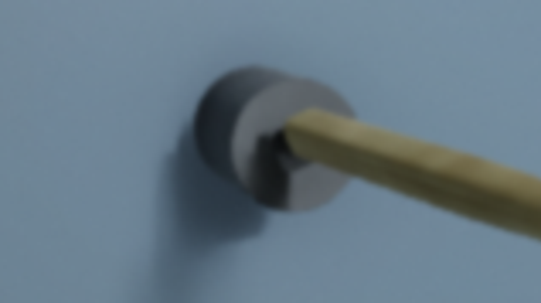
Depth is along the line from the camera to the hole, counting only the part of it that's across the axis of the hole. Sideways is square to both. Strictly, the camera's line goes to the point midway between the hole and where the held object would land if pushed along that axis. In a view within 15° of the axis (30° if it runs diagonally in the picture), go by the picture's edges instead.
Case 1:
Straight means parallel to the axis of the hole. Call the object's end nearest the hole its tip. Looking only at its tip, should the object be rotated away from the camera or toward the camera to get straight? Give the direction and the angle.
Away from the camera, 5°
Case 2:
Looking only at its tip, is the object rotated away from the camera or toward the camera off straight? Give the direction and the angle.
Toward the camera, 5°
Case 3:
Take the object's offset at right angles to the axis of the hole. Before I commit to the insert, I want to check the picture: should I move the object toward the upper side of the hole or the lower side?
Move it toward the lower side in the picture.
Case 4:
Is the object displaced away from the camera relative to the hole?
No
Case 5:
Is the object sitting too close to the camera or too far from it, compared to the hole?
Too close
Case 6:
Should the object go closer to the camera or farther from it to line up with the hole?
Farther
